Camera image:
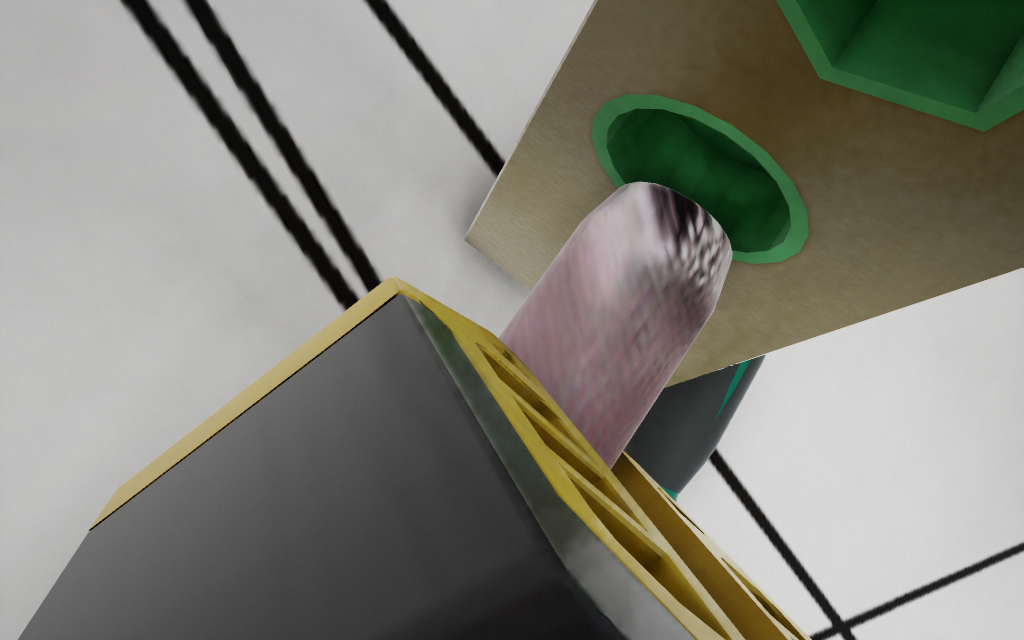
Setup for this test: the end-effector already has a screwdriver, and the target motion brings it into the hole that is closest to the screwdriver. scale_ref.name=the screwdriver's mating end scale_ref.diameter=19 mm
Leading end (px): [680, 215]
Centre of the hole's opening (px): [694, 184]
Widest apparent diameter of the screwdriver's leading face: 127 px
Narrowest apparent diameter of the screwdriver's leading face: 55 px
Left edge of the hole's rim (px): [608, 127]
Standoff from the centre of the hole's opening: 1.0 mm
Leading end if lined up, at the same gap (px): [690, 191]
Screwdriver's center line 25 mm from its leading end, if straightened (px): [569, 378]
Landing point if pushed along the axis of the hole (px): [685, 209]
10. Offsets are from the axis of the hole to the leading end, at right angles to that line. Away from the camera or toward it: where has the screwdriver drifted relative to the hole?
Away from it
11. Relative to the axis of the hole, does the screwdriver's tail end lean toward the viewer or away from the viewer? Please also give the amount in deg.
Away, 2°
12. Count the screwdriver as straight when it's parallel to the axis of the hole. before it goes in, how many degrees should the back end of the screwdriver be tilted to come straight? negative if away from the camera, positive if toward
+2°
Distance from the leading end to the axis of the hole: 6.4 mm
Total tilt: 2°
